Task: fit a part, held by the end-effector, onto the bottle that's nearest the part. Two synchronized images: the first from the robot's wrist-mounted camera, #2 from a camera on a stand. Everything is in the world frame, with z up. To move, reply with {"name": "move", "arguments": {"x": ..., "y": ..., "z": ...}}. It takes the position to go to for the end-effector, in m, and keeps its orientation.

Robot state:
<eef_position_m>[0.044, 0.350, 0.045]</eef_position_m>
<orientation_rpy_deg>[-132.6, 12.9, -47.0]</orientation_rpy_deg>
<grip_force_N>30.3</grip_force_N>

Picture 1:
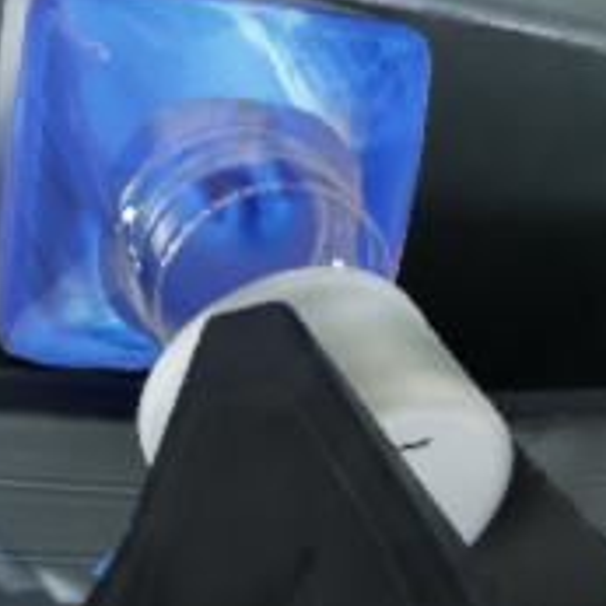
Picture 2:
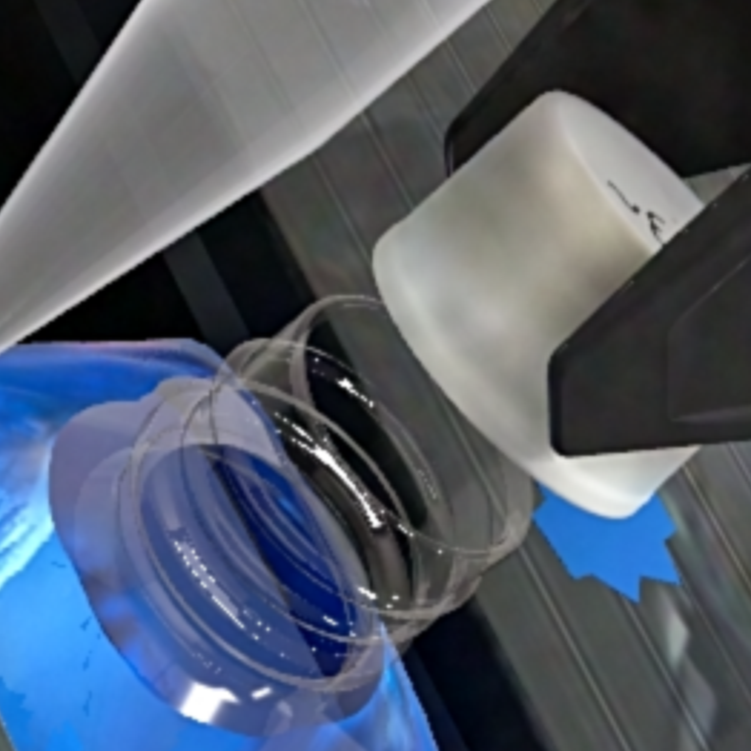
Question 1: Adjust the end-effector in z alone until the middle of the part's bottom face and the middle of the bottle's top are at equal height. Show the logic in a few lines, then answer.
Now at [0.044, 0.350, 0.045]
Move by [0.000, 0.000, -0.005]
x: 0.044 + 0.000 = 0.044
y: 0.350 + 0.000 = 0.350
z: 0.045 - 0.005 = 0.040
So: {"name": "move", "arguments": {"x": 0.044, "y": 0.350, "z": 0.040}}

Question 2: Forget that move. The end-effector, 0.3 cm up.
{"name": "move", "arguments": {"x": 0.044, "y": 0.350, "z": 0.048}}
